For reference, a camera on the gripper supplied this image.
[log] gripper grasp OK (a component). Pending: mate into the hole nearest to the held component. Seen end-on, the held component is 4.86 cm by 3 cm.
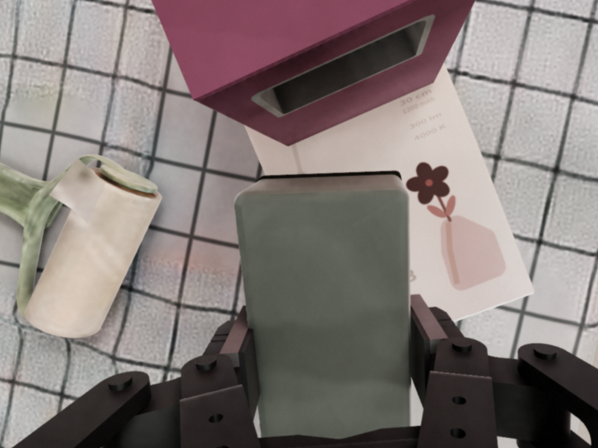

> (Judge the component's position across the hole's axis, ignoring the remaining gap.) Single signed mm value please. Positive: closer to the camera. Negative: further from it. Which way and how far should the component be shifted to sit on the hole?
-2.8
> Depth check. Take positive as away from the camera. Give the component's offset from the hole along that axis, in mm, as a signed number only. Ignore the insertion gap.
-2.8
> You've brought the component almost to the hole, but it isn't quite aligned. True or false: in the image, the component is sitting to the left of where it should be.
True
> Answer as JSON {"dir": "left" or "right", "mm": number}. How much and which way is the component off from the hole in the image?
{"dir": "left", "mm": 18.1}
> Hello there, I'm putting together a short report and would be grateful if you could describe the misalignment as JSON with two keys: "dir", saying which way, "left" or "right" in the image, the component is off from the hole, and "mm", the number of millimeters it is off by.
{"dir": "left", "mm": 18.1}
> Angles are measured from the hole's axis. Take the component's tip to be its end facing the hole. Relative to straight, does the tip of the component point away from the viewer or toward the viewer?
toward
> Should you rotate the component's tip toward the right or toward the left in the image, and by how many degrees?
Toward the left, 20°
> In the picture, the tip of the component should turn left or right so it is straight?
left
